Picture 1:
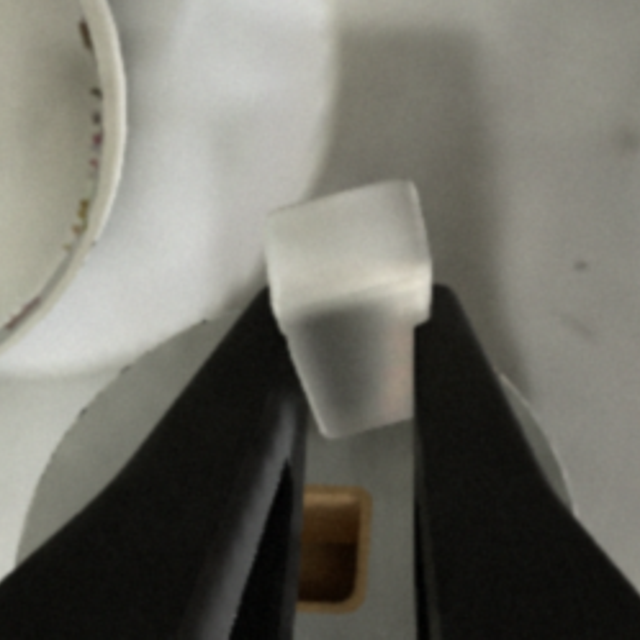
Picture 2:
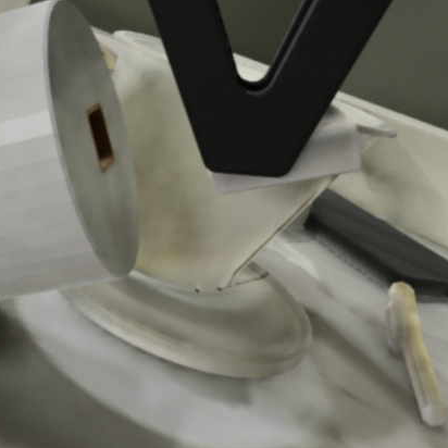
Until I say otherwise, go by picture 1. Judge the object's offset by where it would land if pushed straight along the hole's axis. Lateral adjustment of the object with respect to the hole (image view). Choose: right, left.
Left
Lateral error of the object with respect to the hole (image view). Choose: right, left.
Right
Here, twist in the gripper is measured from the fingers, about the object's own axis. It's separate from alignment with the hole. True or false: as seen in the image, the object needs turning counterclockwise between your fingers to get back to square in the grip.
False
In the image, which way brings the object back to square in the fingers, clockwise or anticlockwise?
clockwise
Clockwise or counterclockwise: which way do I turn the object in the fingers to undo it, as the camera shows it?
clockwise
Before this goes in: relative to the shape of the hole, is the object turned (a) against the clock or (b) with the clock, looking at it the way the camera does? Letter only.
a
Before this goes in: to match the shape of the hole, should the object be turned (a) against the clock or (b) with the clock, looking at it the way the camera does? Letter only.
b
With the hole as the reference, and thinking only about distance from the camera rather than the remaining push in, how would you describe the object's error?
Further from the camera than the target
